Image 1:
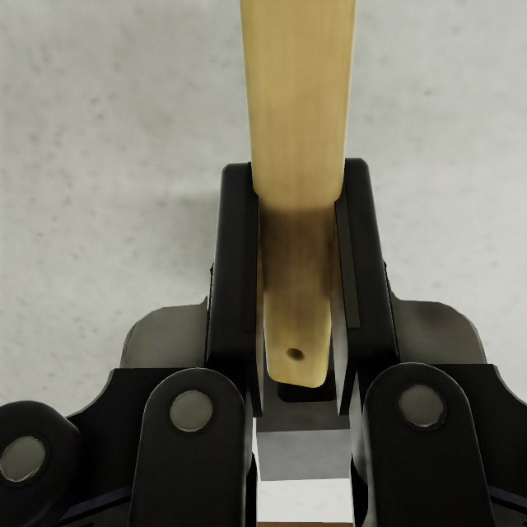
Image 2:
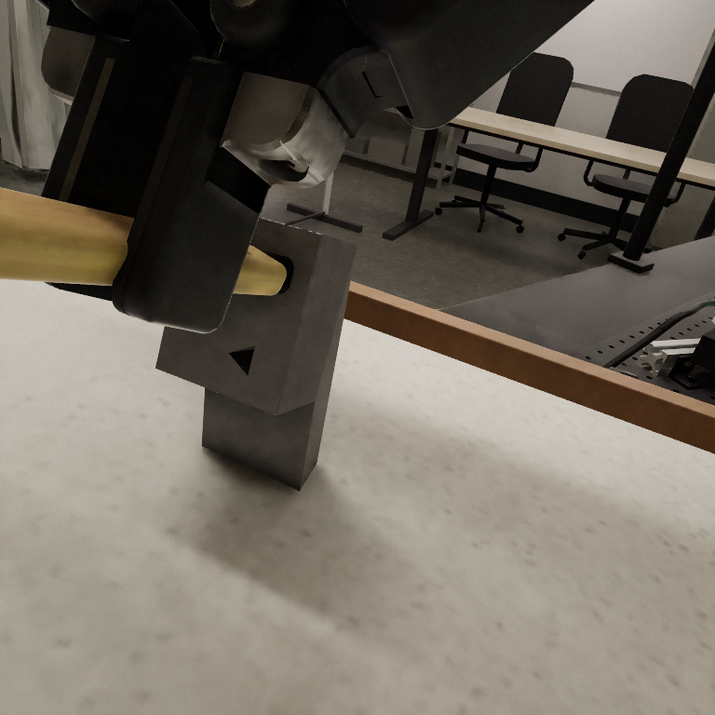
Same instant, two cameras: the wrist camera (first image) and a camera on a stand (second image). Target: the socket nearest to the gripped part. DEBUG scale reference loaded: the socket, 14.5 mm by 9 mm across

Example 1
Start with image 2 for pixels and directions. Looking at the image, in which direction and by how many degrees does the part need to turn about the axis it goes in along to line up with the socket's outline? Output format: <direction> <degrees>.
counterclockwise 14

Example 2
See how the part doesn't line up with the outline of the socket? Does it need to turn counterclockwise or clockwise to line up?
counterclockwise

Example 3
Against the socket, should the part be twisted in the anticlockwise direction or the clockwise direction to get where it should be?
anticlockwise

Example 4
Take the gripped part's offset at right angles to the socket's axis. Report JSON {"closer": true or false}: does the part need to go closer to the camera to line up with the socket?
{"closer": false}

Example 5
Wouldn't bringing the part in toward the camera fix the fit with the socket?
No

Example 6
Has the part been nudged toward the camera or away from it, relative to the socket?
Toward it
